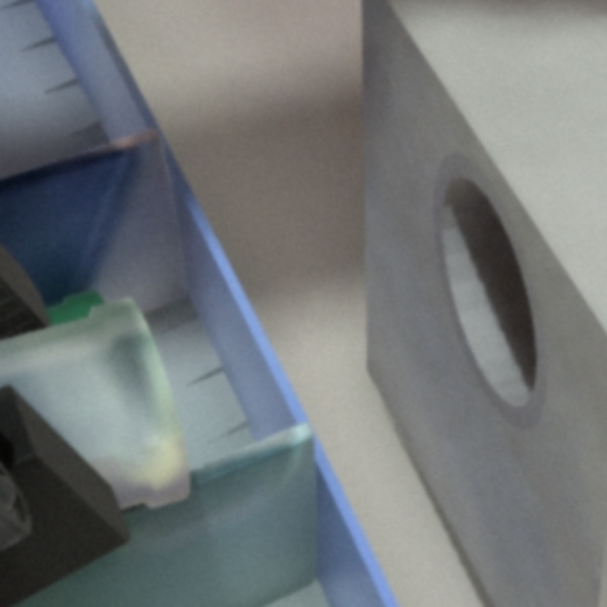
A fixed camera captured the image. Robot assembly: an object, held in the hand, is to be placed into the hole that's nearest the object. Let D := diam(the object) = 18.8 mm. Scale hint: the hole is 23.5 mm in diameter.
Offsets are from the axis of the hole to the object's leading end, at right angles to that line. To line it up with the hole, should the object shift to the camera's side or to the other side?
the other side

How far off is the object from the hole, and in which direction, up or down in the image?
1.3 mm down

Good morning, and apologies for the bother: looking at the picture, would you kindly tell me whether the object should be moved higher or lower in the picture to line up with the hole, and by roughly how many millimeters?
Higher, by 1.3 mm
